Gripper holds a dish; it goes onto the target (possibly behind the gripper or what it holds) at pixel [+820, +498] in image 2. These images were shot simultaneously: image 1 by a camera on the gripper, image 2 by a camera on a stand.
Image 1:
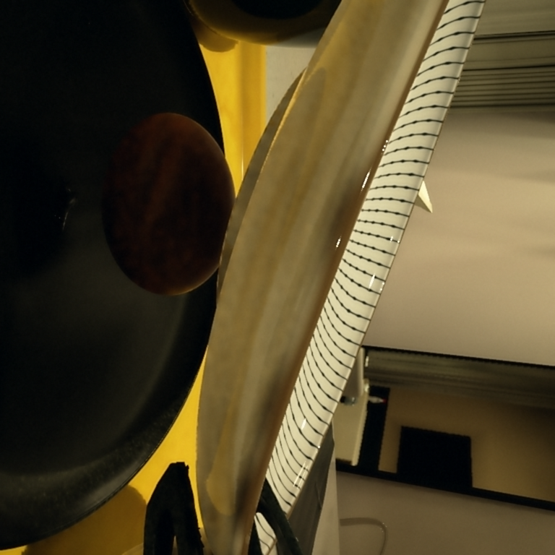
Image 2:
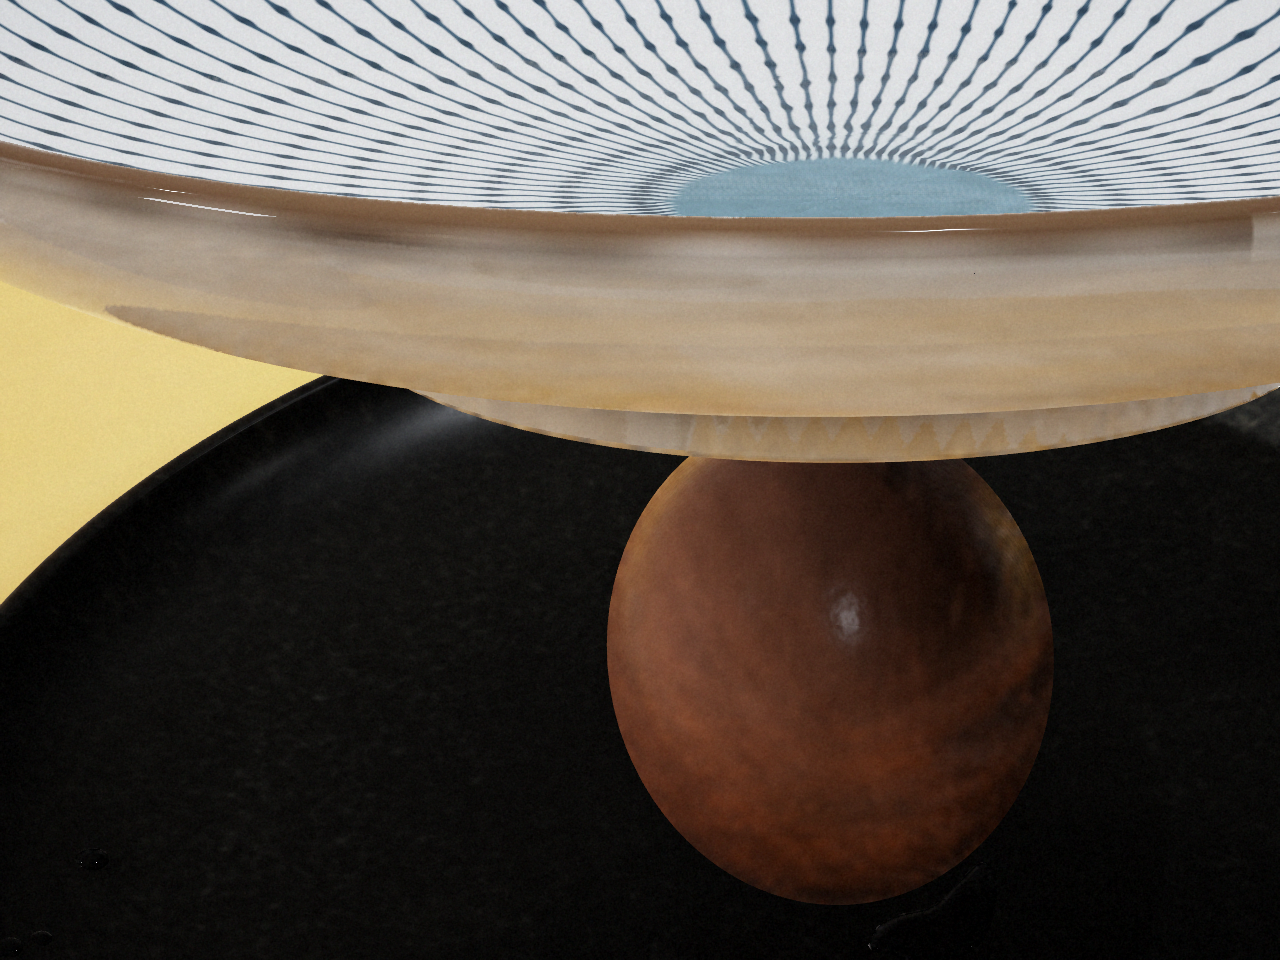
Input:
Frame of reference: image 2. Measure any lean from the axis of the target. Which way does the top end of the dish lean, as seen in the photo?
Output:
Right
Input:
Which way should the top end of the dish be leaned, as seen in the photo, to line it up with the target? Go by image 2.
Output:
Left
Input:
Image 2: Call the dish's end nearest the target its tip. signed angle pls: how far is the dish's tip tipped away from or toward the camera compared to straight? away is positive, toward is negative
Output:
-16°
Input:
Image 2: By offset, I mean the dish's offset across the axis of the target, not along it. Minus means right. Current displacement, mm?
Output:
-2.1 mm
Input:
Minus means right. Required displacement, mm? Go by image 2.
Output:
2.1 mm
